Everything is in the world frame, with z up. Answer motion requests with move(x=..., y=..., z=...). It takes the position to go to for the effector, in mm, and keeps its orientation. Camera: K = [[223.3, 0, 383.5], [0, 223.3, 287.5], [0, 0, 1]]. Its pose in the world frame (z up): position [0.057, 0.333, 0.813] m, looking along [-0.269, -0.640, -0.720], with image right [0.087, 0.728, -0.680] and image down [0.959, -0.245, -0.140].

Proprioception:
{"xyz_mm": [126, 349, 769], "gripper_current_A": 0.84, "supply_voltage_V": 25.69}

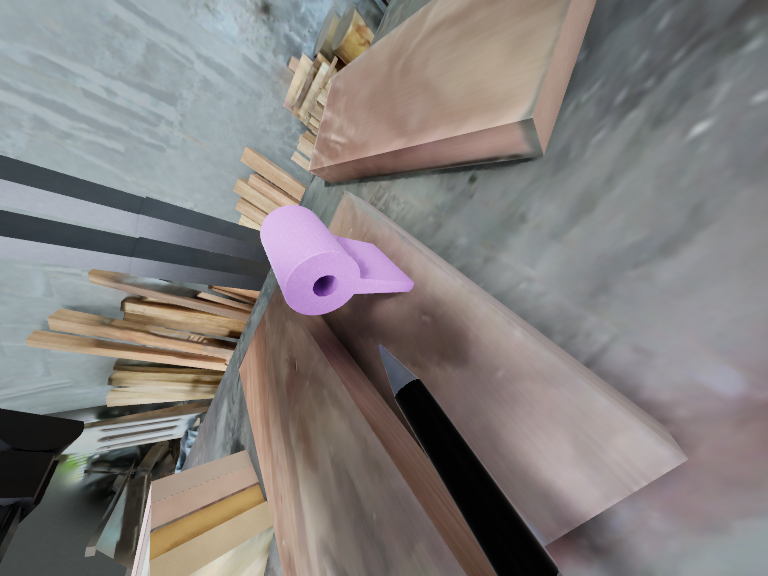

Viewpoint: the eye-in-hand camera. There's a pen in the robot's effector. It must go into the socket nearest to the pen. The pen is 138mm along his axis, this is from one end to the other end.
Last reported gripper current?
0.84 A
